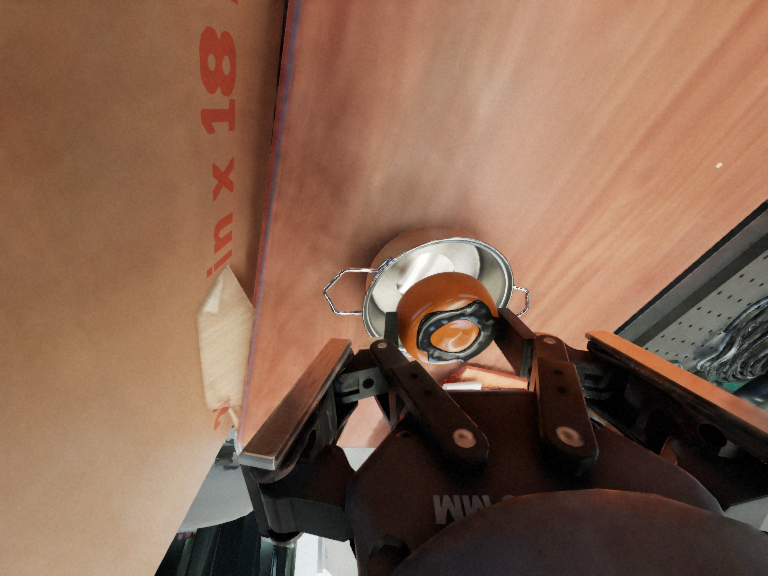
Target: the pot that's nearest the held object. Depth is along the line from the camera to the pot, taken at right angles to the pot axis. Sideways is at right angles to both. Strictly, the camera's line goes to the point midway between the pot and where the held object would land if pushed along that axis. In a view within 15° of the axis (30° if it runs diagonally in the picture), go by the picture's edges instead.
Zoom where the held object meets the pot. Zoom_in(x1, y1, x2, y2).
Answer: zoom_in(310, 130, 620, 440)
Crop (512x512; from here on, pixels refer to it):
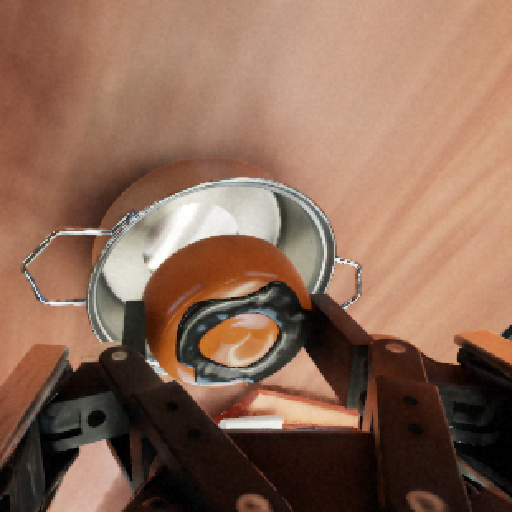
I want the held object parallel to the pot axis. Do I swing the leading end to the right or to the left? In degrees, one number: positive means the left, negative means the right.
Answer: 0
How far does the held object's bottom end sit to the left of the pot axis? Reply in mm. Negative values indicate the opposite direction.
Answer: -0.4
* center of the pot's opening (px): (212, 293)
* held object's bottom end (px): (213, 293)
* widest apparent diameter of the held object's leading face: 150 px
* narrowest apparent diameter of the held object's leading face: 104 px
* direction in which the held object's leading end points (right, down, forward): [-0.15, -0.60, 0.79]
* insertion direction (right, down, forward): [-0.15, -0.60, 0.78]
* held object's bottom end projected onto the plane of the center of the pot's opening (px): (213, 292)
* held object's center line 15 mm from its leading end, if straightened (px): (226, 320)
